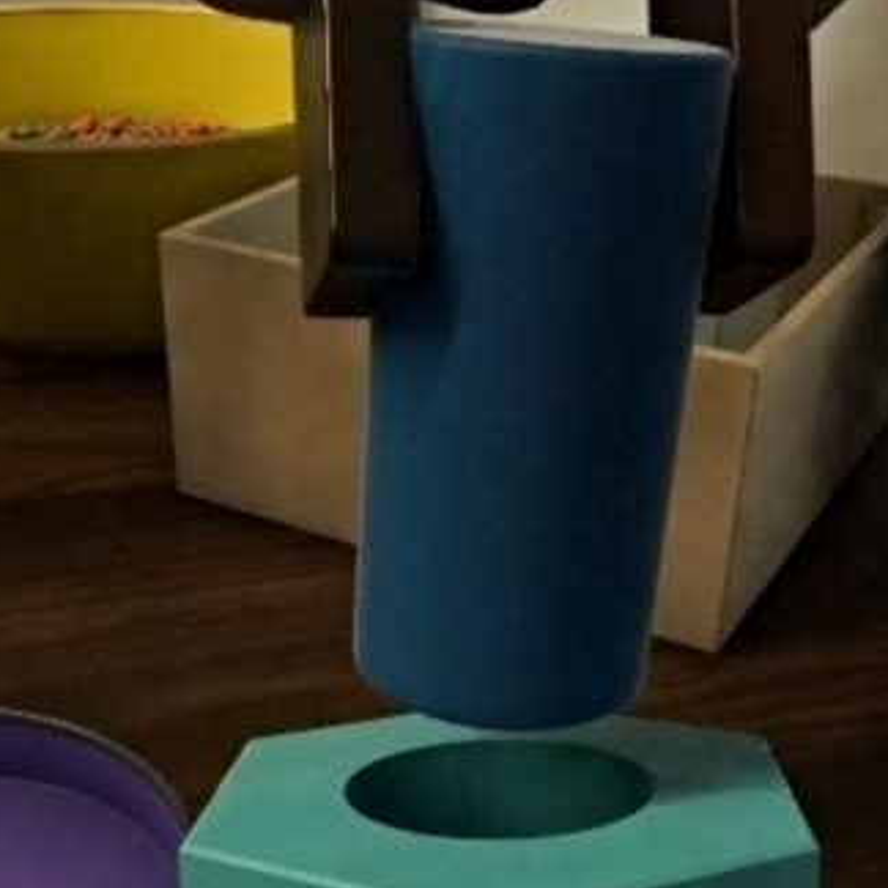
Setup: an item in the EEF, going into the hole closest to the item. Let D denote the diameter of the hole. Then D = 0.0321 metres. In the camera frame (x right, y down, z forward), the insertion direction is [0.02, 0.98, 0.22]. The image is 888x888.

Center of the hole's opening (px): (499, 784)
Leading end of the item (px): (498, 664)
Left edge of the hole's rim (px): (344, 787)
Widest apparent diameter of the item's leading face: 292 px
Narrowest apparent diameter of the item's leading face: 128 px
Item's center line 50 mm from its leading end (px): (549, 150)
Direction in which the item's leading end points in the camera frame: [-0.08, 0.90, 0.42]
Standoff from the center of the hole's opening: 12.8 mm
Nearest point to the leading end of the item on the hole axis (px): (497, 664)
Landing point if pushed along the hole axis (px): (500, 785)

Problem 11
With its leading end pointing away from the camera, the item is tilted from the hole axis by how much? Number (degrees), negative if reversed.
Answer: +12.3

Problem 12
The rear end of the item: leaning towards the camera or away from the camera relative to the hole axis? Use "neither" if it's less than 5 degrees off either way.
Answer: Towards

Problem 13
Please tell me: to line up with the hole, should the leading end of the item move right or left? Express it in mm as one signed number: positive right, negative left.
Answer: -0.1
